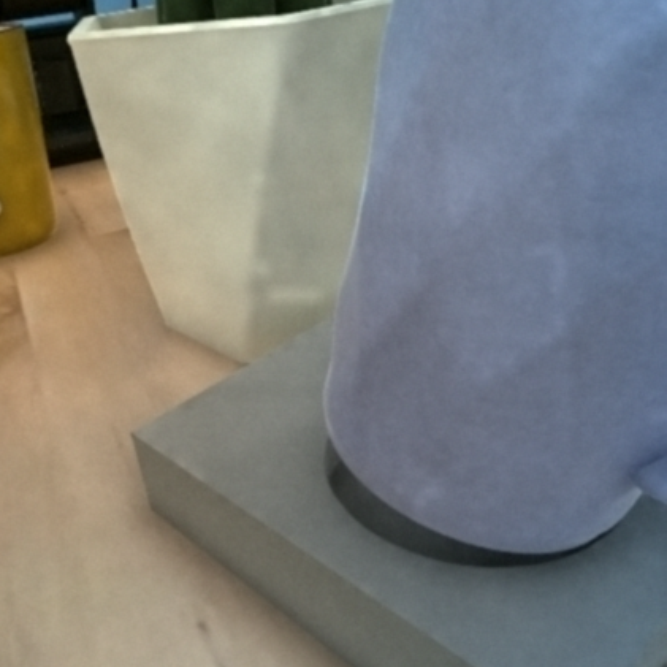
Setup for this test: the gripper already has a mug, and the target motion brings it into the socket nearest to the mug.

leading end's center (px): (467, 439)
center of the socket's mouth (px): (469, 455)
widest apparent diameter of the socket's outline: 310 px
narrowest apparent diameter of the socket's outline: 189 px
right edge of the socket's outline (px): (631, 471)
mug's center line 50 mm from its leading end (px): (556, 241)
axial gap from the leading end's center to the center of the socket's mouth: 0.96 cm
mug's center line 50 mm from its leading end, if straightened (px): (482, 235)
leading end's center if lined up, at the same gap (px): (472, 424)
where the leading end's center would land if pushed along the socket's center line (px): (464, 470)

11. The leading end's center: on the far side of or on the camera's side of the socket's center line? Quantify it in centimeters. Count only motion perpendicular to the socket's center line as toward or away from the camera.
camera's side, 0.63 cm

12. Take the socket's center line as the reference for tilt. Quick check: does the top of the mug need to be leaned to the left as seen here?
Yes.
